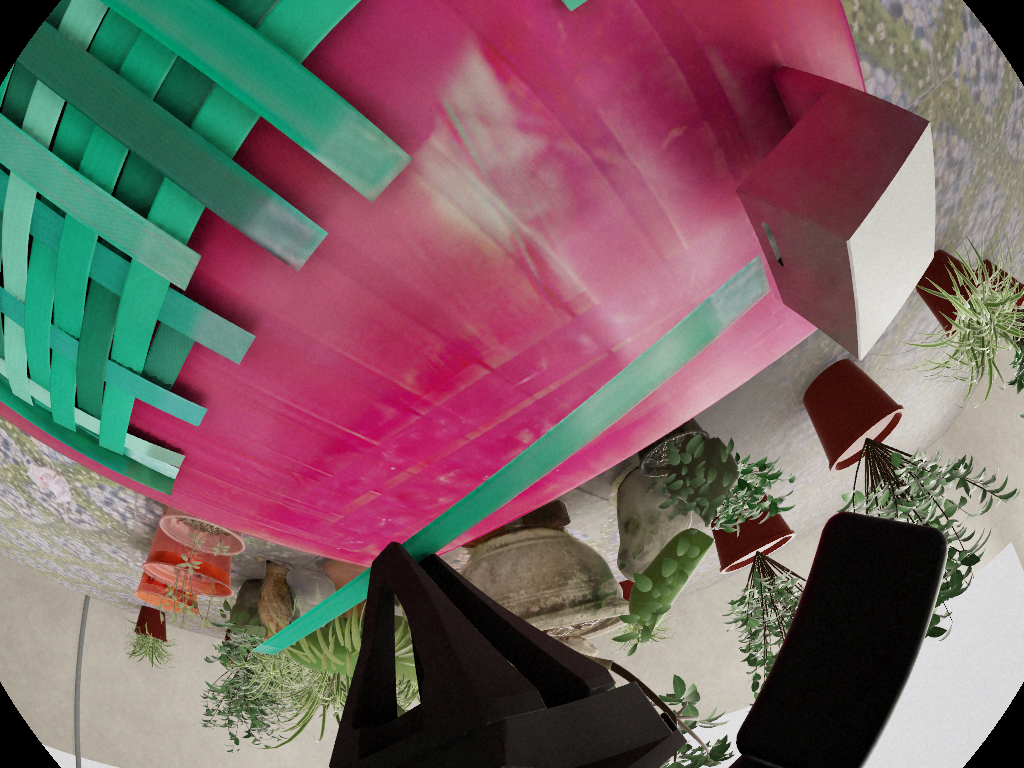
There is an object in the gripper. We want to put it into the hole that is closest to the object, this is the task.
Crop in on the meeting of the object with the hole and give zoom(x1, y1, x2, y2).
zoom(620, 170, 880, 430)
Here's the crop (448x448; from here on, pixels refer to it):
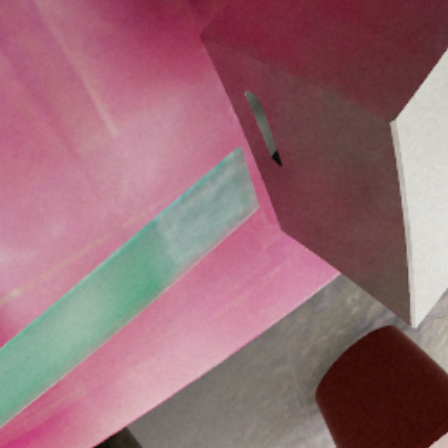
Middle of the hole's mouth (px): (266, 130)
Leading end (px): (250, 178)
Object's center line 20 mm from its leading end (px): (165, 256)
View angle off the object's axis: 68°
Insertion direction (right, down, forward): [0.67, -0.69, -0.28]
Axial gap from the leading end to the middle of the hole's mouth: 6 mm
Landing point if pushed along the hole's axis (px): (273, 152)
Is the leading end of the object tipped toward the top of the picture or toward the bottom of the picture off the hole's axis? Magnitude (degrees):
4° down
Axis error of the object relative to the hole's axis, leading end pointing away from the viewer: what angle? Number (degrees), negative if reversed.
2
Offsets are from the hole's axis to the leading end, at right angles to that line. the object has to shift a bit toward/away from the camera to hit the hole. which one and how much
toward, 5 mm
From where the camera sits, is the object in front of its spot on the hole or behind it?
behind
